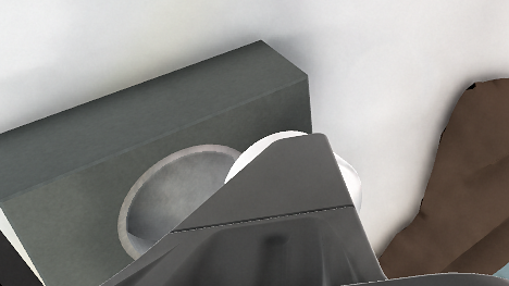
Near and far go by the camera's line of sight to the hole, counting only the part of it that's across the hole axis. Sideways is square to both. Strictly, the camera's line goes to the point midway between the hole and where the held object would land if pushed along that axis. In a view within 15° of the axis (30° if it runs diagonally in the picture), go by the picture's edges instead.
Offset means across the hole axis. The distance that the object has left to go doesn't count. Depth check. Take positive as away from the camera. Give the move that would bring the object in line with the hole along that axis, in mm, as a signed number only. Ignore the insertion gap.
+4.4

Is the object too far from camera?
No

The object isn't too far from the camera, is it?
No, it isn't.

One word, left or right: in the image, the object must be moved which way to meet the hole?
left

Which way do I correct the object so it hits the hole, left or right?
left

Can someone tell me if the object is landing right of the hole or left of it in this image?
It's landing right of it.

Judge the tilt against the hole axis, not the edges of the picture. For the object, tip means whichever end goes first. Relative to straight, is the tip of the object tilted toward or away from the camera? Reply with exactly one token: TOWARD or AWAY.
AWAY

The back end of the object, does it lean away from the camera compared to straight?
No
